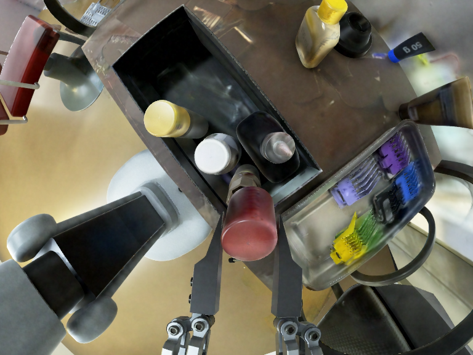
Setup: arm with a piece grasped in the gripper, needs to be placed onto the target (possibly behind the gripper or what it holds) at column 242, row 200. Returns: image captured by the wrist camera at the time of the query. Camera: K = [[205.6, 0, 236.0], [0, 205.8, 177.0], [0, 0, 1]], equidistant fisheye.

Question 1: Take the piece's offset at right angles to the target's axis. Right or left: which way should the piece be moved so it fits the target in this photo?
left
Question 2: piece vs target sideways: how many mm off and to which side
6.4 mm, right
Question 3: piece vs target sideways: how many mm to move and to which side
6.4 mm, left
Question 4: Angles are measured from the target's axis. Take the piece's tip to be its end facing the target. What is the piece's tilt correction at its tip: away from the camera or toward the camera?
The tip needs 14° away from the camera.
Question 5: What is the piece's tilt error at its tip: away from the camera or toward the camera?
The tip is off by 14° toward the camera.
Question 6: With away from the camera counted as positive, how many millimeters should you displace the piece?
2.3 mm
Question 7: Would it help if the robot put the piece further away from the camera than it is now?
Yes
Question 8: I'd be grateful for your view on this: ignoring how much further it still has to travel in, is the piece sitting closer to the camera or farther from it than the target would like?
closer
